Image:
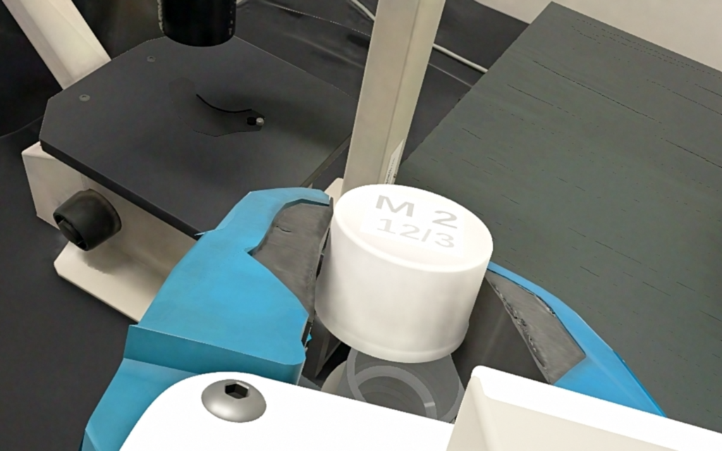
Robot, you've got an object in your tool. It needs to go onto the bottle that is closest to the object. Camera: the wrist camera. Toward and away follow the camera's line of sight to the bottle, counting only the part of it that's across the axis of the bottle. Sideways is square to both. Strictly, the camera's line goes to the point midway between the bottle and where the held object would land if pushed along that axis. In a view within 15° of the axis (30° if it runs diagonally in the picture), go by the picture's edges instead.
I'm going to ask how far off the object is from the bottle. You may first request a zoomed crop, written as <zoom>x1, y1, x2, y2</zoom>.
<zoom>230, 131, 550, 451</zoom>
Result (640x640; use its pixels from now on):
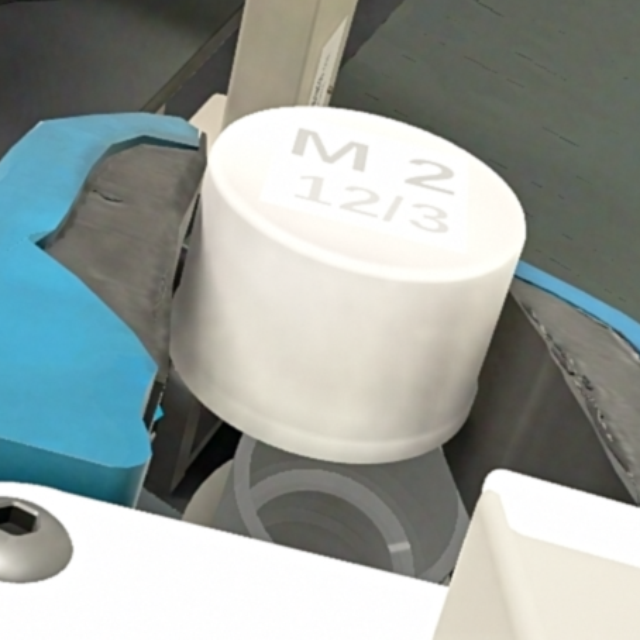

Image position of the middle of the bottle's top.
(354, 485)

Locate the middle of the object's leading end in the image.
(320, 352)

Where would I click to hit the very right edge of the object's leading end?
(470, 408)

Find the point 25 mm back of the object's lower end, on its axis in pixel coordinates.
(366, 192)

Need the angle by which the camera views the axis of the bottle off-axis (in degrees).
32°

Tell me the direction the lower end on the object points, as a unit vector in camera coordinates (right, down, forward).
[-0.20, 0.85, 0.49]

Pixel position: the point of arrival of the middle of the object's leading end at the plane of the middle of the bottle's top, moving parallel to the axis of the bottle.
(289, 434)

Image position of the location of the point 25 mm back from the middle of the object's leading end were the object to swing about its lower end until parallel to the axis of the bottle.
(367, 232)

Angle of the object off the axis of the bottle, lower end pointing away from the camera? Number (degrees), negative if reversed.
-17

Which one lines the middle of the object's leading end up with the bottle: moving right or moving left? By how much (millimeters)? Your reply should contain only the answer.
right, 11.4 mm

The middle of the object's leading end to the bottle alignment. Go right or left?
right

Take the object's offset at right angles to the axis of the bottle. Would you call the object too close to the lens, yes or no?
No

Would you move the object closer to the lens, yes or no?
Yes
